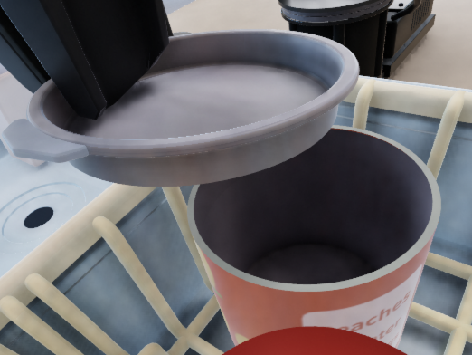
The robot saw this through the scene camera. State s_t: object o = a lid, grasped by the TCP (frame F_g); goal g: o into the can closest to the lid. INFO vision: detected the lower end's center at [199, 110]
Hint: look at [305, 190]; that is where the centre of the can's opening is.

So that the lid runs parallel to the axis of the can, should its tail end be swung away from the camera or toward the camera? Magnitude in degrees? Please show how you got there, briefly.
Lower end at [199, 110]
10 mm back along its center line: [191, 63]
If it were straight, that would be at [187, 65]
The difference has a component of 1.9 px away from the camera
At about 2.01 px/mm, that's 1.9 / 2.01 = 0.9 mm
Its tail end leans asin(0.9 / 10) = 5° that way, so its lower end points toward the camera
Answer: Toward, 5°
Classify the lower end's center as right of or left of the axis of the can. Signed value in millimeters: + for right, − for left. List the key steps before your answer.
Lower end at [199, 110], can at [305, 190]
Gap along the axis ≈ 26.8 mm
Pushed straight in, it lands at [221, 201]
Its miss has a component of 84.0 px left
Scale that way ≈ 3.78 px/mm
Offset = 84.0 / 3.78 = 22.2 mm
Answer: -22.2
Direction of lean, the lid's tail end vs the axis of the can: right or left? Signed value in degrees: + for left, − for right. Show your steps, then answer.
Lower end at [199, 110]
10 mm back along its center line: [191, 63]
If it were straight, that would be at [187, 65]
The difference has a component of 3.3 px right
At about 4.92 px/mm, that's 3.3 / 4.92 = 0.7 mm
Its tail end leans asin(0.7 / 10) = 4° that way, so its lower end points left
Answer: -4
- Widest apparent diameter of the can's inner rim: 238 px
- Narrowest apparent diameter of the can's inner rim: 157 px
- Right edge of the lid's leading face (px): [334, 96]
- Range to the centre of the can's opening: 10.1 cm
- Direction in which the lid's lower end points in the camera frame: [0.10, 0.77, 0.63]
